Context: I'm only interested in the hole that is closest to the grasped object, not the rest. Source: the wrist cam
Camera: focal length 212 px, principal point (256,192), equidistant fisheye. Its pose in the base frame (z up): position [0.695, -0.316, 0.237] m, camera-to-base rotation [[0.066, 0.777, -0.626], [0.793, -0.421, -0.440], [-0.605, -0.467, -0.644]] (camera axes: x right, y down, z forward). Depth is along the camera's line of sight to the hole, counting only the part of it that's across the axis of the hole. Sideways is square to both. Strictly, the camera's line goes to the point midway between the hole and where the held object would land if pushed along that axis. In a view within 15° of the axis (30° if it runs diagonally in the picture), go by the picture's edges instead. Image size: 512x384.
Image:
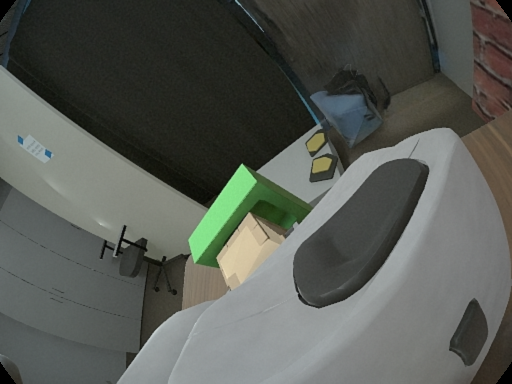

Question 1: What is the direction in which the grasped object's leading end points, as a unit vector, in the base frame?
[-0.87, -0.48, -0.09]

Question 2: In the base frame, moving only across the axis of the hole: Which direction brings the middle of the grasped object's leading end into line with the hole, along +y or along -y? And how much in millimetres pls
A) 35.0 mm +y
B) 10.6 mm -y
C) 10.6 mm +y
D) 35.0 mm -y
C

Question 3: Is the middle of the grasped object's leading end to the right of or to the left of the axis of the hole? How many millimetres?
left, 12.3 mm

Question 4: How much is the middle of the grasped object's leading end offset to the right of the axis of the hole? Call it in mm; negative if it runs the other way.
-12.3

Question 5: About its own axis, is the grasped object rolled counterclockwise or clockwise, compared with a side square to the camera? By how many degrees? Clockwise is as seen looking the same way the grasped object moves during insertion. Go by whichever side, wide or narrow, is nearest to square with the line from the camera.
counterclockwise, 29°

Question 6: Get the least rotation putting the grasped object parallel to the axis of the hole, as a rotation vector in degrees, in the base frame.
[-2, 5, -3]

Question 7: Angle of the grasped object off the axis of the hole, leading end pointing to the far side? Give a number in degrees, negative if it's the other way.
6

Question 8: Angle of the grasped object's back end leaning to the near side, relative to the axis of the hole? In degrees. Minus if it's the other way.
6

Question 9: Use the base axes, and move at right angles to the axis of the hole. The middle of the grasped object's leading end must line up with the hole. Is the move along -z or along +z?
-z

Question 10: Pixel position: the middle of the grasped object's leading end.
(254,243)

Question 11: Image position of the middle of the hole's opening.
(261,231)

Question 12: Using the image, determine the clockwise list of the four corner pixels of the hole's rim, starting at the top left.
(259,197), (298,217), (263,256), (220,246)

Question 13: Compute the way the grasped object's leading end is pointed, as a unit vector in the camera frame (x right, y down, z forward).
[-0.38, -0.44, 0.81]

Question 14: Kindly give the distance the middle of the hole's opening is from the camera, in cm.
20.7 cm

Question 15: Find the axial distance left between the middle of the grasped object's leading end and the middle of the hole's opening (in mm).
7.7 mm

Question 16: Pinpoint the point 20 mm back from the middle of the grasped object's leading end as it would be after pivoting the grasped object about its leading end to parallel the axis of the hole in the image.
(263,259)

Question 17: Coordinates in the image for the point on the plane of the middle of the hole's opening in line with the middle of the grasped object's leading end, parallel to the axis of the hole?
(251,238)
